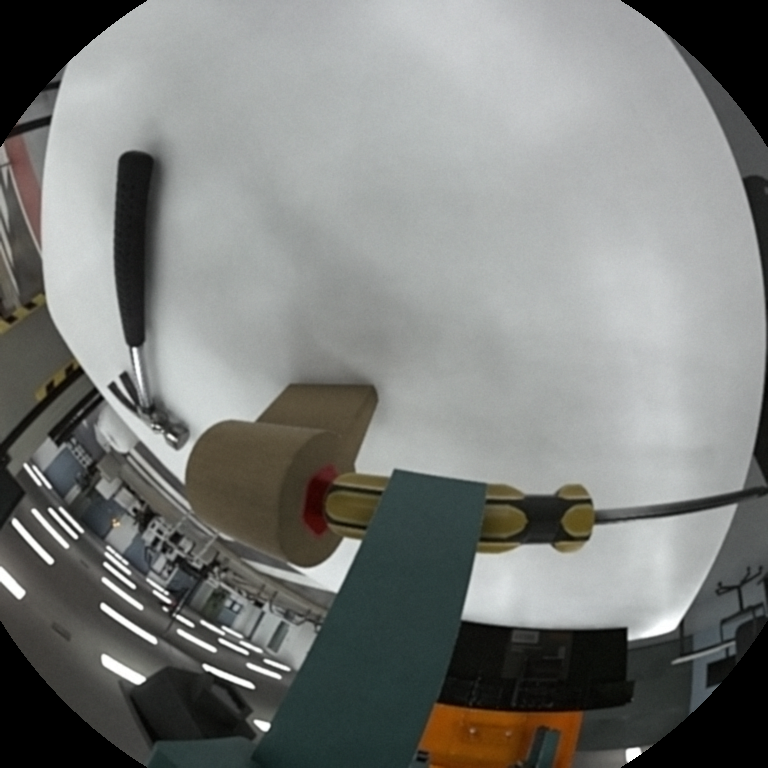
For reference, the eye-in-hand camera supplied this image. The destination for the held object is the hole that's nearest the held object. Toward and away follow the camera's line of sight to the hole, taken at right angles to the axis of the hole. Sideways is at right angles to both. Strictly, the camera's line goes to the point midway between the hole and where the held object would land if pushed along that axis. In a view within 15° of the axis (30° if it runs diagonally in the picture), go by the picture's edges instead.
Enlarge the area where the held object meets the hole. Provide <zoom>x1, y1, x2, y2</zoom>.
<zoom>180, 280, 600, 700</zoom>
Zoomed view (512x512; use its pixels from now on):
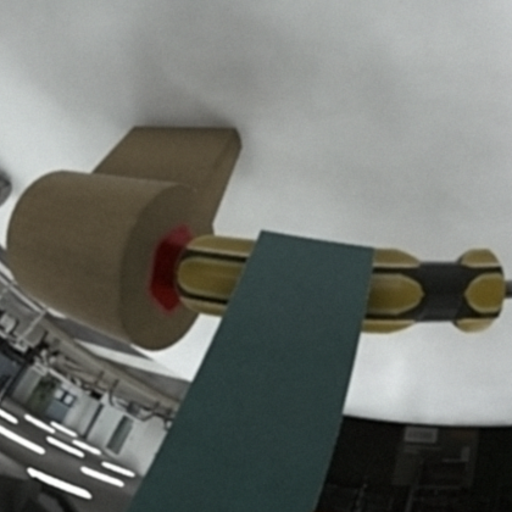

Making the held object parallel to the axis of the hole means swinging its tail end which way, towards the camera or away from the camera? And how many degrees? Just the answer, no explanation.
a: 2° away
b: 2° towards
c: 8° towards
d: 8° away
c

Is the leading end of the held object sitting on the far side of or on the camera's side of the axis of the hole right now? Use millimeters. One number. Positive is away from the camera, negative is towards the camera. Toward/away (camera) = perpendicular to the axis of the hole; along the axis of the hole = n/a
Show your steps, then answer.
Leading end at (179,270), hole at (175,269)
Gap along the axis ≈ 5.6 mm
Pushed straight in, it lands at (161,265)
Its miss has a component of 14.6 px towards the camera
Scale that way ≈ 1.93 px/mm
Offset = 14.6 / 1.93 = 7.6 mm
So: -7.6
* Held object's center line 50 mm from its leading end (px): (378,291)
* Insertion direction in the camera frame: [-0.92, -0.01, 0.38]
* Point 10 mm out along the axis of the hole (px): (206,276)
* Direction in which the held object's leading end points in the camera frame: [-0.97, -0.03, 0.25]
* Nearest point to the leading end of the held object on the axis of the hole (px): (192,273)
